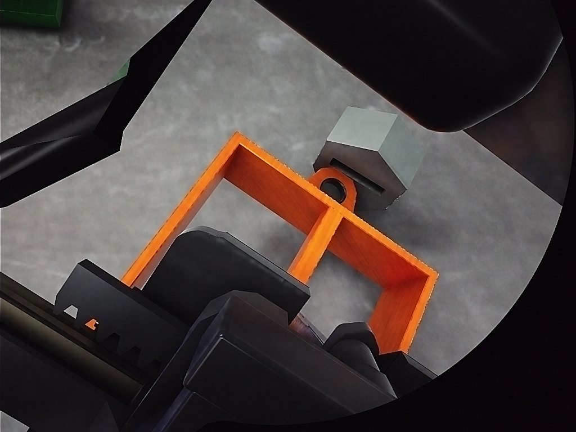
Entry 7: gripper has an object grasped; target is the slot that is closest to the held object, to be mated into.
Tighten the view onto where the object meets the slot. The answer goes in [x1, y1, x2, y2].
[250, 110, 420, 280]
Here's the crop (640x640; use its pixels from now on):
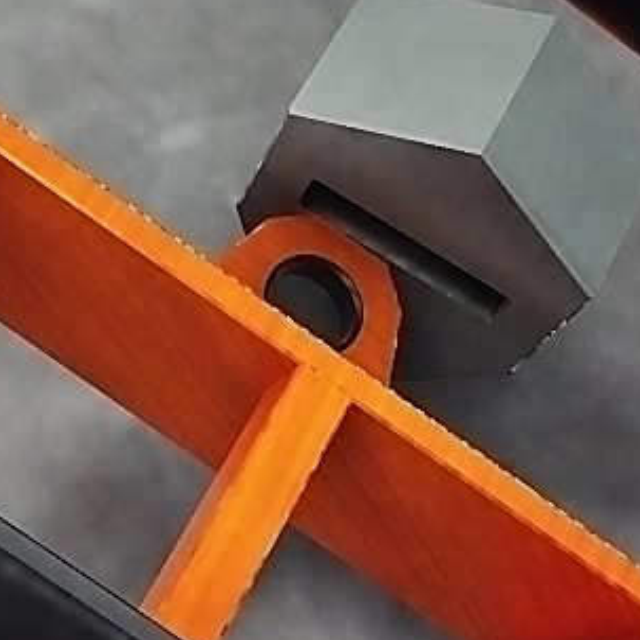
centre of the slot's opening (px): x=403, y=251

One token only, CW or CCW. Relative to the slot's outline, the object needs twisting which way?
CCW
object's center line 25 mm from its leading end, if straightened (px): x=260, y=388
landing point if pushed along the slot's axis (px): x=347, y=240

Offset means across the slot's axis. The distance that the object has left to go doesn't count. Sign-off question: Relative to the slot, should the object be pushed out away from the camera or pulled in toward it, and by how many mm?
In toward the camera, 4.3 mm

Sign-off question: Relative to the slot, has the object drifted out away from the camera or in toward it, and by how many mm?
Out away from the camera, 4.3 mm

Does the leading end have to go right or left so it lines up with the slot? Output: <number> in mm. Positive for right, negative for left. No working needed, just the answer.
7.2

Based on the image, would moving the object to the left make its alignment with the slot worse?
Yes
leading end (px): x=343, y=246
